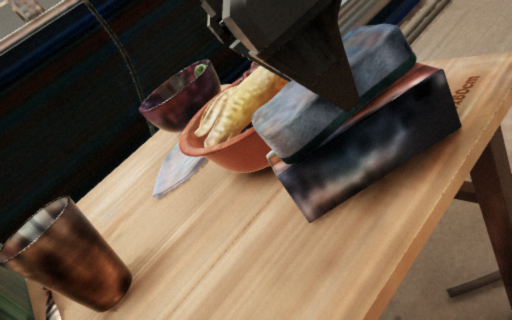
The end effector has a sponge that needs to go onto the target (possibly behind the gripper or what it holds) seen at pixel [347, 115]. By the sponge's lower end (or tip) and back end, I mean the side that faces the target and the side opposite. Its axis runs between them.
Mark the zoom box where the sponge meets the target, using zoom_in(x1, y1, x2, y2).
zoom_in(202, 0, 512, 310)
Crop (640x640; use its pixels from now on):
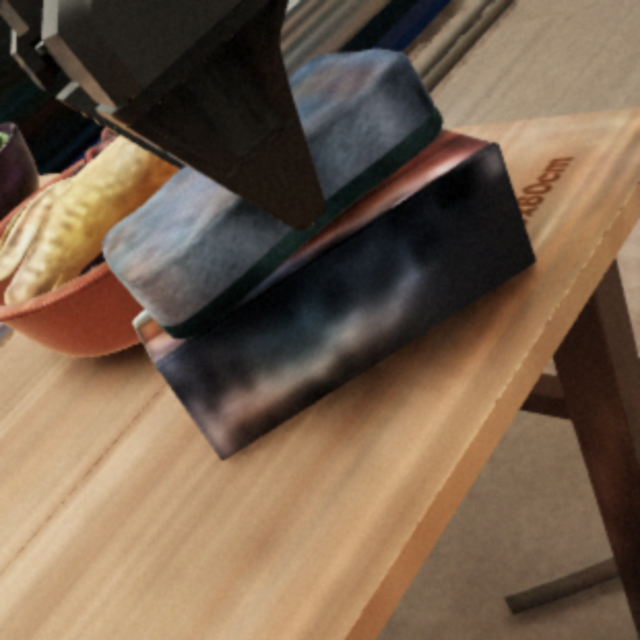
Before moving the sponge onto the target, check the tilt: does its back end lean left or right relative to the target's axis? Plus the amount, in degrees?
left, 8°
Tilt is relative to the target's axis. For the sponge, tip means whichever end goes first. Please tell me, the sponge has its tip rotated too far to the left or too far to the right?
Too far to the right.
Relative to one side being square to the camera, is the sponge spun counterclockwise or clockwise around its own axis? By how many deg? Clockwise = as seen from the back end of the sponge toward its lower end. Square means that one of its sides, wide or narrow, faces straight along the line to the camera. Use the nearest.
counterclockwise, 11°
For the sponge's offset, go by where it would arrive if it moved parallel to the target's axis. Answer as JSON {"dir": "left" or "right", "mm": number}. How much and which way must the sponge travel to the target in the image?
{"dir": "right", "mm": 4}
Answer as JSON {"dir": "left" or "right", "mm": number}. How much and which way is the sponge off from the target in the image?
{"dir": "left", "mm": 4}
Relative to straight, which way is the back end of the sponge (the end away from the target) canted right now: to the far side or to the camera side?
Far side
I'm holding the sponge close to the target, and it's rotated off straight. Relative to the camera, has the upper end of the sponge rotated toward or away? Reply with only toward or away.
away
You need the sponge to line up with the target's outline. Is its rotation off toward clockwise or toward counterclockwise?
It's off toward counterclockwise.
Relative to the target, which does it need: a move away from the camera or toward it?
away
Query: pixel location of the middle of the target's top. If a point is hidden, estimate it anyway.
(299, 238)
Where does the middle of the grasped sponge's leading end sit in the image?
(275, 218)
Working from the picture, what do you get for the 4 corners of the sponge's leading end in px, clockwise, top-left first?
(137, 293), (352, 109), (460, 120), (182, 353)
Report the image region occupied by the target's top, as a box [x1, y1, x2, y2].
[129, 121, 500, 366]
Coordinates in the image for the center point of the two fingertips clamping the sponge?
(269, 205)
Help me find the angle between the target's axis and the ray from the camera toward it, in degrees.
61°
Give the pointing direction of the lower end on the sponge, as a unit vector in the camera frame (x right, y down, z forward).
[0.63, 0.69, 0.37]
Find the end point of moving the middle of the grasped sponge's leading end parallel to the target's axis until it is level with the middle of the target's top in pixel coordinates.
(293, 253)
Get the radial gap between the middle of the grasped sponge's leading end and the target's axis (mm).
9 mm
